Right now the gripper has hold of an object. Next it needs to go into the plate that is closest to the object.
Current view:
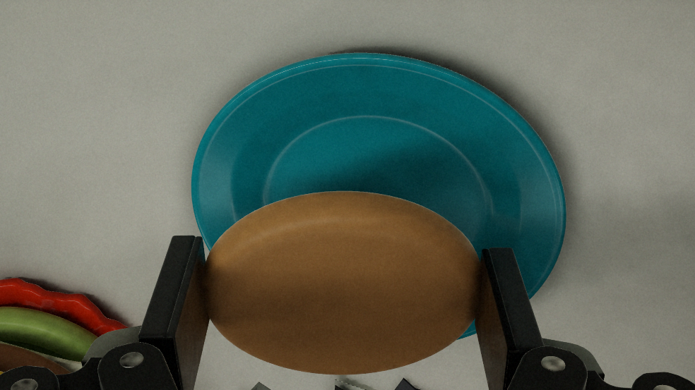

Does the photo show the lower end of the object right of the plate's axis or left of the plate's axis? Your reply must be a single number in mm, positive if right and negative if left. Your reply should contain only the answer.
-4.4

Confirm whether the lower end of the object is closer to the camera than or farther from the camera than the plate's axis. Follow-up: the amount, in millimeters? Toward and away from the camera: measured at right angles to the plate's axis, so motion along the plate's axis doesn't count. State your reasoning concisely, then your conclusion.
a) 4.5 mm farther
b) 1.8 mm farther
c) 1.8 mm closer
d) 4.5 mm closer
Leading end at [342, 275], plate at [370, 222]
Gap along the axis ≈ 26.2 mm
Pushed straight in, it lands at [357, 207]
Its miss has a component of 12.7 px closer to the camera
Scale that way ≈ 2.85 px/mm
Offset = 12.7 / 2.85 = 4.5 mm
Final answer: d

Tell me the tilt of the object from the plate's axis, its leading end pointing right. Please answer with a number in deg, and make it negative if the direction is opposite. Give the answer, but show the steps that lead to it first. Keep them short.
Leading end at [342, 275]
10 mm back along its center line: [342, 310]
If it were straight, that would be at [335, 305]
The difference has a component of 7.7 px right
At about 4.32 px/mm, that's 7.7 / 4.32 = 1.8 mm
Its rear end leans asin(1.8 / 10) = 10° that way, so its leading end points left
Final answer: -10

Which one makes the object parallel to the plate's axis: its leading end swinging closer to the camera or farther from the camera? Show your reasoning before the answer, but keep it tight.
Leading end at [342, 275]
10 mm back along its center line: [342, 310]
If it were straight, that would be at [335, 305]
The difference has a component of 4.4 px farther from the camera
At about 2.95 px/mm, that's 4.4 / 2.95 = 1.5 mm
Its rear end leans asin(1.5 / 10) = 9° that way, so its leading end points closer to the camera
Final answer: Farther

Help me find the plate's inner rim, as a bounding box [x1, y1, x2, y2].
[206, 75, 544, 337]

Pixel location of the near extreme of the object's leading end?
[363, 186]

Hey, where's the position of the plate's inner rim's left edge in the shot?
[205, 188]

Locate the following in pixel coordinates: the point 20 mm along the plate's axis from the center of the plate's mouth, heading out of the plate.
[360, 274]

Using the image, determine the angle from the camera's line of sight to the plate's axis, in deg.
41°

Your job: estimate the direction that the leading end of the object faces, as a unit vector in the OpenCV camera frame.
[0.00, -0.76, 0.66]

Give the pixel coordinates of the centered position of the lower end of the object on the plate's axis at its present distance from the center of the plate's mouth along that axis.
[357, 291]

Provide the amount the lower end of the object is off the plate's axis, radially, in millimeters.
6.2 mm
